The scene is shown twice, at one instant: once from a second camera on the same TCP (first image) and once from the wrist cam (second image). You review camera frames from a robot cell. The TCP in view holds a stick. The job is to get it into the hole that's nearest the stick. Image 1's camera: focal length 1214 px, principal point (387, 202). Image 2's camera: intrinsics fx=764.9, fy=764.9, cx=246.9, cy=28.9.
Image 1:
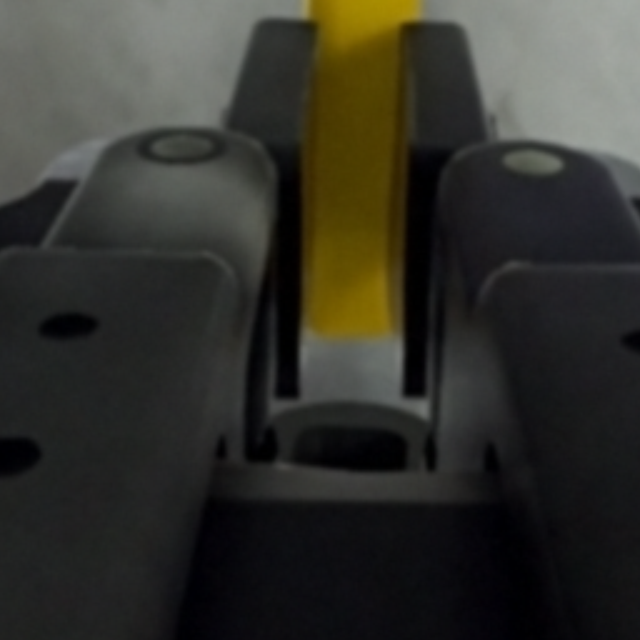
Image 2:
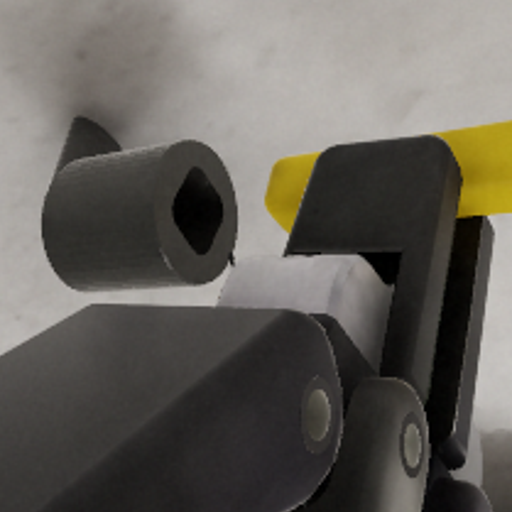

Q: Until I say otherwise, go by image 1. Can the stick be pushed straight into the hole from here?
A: No. Twist the stick 11.1° clockwise, as seen from its rear end. Then guide it straight in.

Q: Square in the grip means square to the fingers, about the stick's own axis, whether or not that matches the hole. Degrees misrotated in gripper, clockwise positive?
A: -6.3°

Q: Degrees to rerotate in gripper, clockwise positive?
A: +6.3°
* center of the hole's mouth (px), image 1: (349, 457)
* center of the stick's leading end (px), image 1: (349, 324)
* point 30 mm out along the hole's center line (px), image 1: (357, 213)
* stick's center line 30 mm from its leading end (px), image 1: (359, 57)
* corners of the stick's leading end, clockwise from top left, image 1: (300, 305), (389, 303), (402, 345), (306, 347)
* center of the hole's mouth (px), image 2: (199, 210)
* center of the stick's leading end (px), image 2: (276, 197)
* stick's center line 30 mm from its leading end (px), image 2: (444, 175)
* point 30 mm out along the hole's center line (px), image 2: (346, 191)
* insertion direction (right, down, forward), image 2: [-0.84, 0.22, 0.50]
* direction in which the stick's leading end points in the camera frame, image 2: [-0.84, 0.22, 0.49]
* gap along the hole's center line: 1.68 cm
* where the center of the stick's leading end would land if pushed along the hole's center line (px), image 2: (198, 207)
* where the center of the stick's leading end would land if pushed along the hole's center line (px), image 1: (345, 456)
